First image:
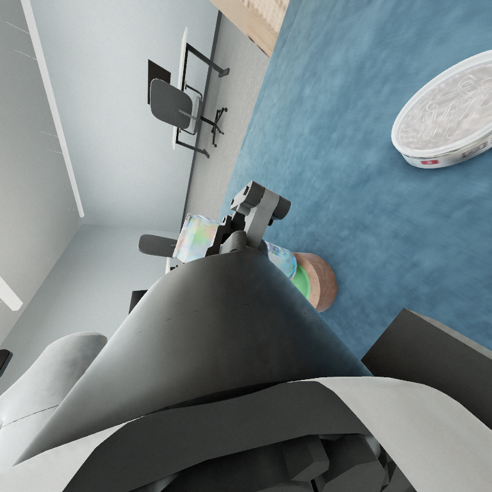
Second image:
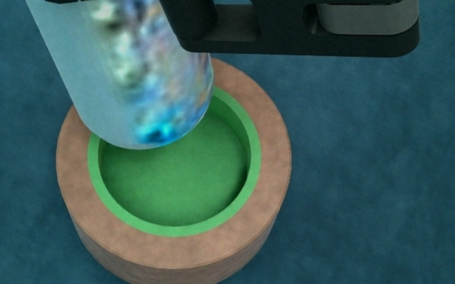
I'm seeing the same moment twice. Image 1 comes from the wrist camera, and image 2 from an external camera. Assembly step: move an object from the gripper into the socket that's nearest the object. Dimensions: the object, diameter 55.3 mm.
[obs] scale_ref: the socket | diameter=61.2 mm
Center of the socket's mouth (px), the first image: (289, 283)
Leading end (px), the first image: (283, 268)
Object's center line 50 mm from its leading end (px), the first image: (255, 259)
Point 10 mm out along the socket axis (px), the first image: (284, 284)
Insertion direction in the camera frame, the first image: [0.85, 0.06, 0.53]
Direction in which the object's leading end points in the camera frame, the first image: [0.86, 0.31, 0.40]
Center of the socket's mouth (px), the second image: (175, 153)
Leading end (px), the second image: (148, 98)
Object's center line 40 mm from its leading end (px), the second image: (125, 28)
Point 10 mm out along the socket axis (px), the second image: (175, 143)
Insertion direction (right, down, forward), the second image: [-0.07, 0.40, 0.92]
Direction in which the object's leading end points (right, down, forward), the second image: [0.12, 0.58, 0.81]
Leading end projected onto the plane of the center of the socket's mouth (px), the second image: (149, 107)
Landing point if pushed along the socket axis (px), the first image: (287, 268)
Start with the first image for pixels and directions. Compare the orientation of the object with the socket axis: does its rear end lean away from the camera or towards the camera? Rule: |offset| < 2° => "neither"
Away
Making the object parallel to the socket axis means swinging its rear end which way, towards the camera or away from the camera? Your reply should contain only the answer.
Towards
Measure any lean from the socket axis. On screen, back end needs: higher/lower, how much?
Lower, 16°
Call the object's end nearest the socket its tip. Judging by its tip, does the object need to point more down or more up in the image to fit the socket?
up
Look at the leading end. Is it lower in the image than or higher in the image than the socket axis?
Higher
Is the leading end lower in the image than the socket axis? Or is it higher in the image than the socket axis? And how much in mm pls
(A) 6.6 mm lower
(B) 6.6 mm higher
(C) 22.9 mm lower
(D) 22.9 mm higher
D
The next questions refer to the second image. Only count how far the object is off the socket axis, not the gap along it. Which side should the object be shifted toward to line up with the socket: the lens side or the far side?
the lens side
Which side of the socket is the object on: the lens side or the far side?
the far side
